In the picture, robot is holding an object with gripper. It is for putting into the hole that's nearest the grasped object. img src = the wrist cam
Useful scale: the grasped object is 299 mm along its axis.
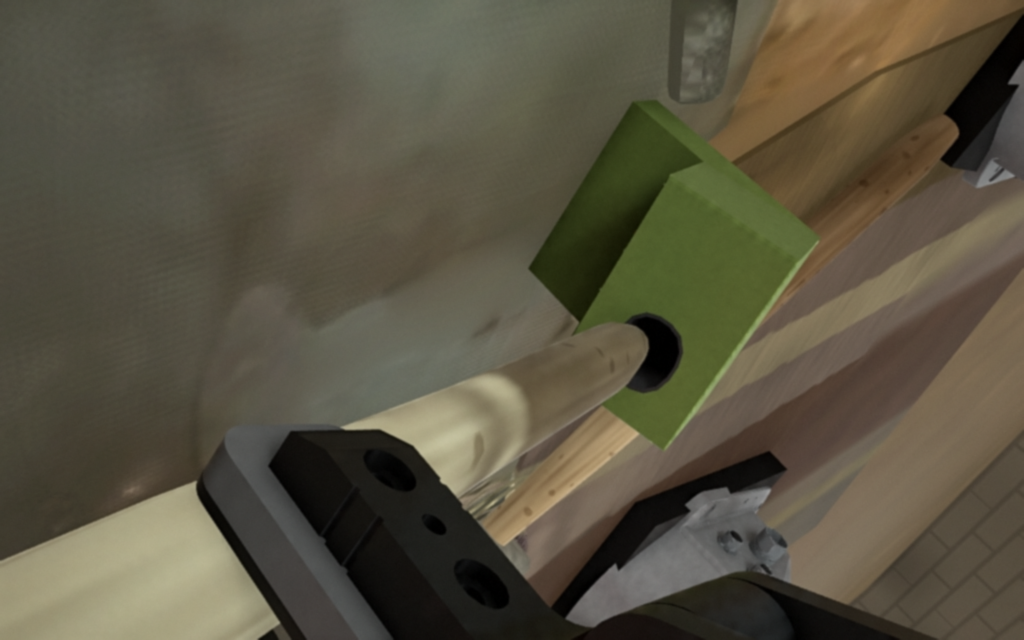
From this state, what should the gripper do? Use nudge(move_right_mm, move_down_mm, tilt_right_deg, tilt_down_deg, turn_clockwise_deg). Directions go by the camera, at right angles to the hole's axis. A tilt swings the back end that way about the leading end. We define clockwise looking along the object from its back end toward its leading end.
nudge(5.0, 1.5, -4, 8, 0)
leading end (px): [624, 349]
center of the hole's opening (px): [644, 353]
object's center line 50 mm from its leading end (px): [574, 377]
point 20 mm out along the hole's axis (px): [622, 372]
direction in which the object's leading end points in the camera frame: [0.36, -0.11, 0.93]
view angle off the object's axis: 17°
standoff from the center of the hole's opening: 3.7 mm
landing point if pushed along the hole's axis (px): [629, 346]
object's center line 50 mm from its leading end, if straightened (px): [559, 402]
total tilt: 9°
